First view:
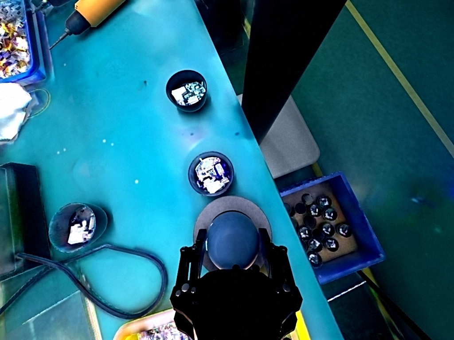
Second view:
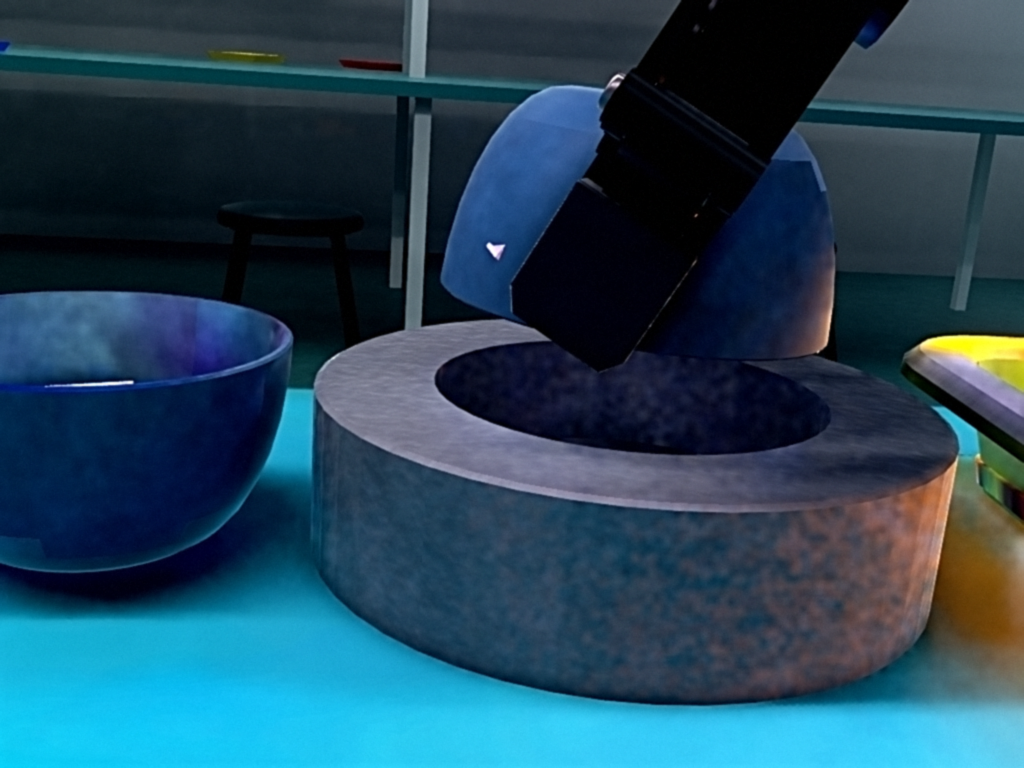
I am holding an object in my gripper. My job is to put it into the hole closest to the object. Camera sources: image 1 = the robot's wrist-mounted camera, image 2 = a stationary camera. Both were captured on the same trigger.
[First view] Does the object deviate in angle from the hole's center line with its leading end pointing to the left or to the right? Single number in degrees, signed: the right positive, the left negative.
-1
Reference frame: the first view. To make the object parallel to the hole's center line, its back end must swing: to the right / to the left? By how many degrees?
left, 1 degree
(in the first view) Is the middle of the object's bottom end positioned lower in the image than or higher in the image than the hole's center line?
higher
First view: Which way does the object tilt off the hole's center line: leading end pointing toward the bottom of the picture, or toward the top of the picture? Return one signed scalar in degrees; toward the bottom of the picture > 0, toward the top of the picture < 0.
-4
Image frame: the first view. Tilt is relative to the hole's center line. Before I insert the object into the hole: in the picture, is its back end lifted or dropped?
Dropped
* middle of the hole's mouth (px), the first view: (232, 235)
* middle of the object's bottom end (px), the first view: (232, 238)
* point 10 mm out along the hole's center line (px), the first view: (232, 238)
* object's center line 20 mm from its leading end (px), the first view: (233, 245)
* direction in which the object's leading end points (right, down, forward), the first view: [0.01, 0.10, 0.99]
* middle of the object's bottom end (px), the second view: (631, 306)
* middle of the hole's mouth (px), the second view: (630, 388)
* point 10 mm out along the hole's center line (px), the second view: (636, 329)
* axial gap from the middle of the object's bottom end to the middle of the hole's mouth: 13.7 mm
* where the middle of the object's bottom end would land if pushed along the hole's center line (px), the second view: (623, 387)
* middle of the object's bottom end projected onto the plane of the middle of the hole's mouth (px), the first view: (232, 235)
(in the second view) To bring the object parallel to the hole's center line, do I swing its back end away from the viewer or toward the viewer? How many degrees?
toward, 1 degree
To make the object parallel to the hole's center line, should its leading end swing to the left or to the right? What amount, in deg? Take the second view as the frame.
right, 4 degrees
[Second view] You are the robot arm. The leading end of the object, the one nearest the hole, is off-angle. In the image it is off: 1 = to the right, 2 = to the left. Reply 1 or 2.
2
